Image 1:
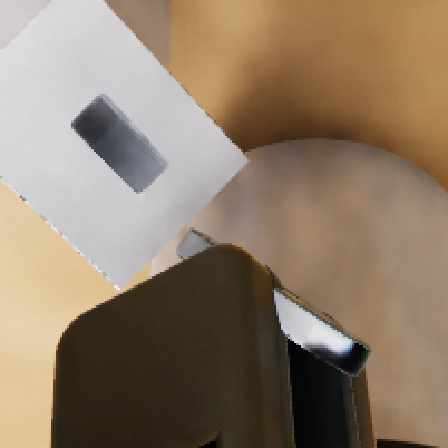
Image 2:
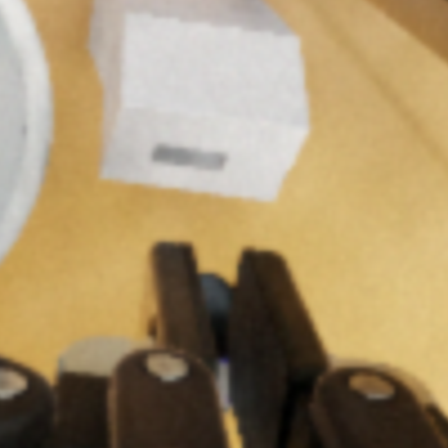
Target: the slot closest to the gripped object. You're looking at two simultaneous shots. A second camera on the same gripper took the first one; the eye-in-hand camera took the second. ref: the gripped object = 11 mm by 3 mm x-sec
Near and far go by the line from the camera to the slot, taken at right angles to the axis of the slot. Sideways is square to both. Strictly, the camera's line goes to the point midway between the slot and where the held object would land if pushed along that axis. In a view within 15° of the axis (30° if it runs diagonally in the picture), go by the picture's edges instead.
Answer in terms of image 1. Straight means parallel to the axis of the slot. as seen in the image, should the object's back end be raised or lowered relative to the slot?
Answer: it should be lowered.
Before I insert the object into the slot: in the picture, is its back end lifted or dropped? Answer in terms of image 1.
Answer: Lifted
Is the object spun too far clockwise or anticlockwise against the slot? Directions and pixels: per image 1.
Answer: anticlockwise
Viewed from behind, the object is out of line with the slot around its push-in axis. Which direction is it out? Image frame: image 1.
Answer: Counterclockwise
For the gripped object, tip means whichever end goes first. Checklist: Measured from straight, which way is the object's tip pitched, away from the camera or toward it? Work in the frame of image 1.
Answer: The tip is pitched 2.7° toward the camera.
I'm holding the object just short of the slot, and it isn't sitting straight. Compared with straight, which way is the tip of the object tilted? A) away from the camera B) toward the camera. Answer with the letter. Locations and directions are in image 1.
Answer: B
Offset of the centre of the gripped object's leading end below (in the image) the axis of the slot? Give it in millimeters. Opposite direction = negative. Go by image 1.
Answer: 2.3
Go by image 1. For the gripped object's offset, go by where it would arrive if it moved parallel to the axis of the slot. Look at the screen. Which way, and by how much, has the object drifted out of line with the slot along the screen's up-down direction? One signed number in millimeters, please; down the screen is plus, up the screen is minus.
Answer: +2.3 mm
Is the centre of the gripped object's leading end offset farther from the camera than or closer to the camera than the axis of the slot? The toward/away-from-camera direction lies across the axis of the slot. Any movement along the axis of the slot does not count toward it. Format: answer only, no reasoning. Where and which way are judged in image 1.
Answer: Closer
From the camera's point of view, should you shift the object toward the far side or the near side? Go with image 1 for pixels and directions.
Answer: The far side
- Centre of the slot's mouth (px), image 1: [121, 144]
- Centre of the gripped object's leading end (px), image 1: [200, 249]
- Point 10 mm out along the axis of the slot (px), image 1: [158, 178]
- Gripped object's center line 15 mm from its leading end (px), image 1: [287, 311]
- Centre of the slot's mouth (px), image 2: [188, 157]
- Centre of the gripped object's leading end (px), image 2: [204, 275]
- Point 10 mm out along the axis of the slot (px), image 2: [189, 202]
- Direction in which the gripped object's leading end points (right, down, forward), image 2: [0.11, -0.81, 0.58]
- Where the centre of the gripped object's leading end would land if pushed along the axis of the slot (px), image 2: [200, 151]
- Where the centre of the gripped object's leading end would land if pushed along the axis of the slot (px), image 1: [97, 150]
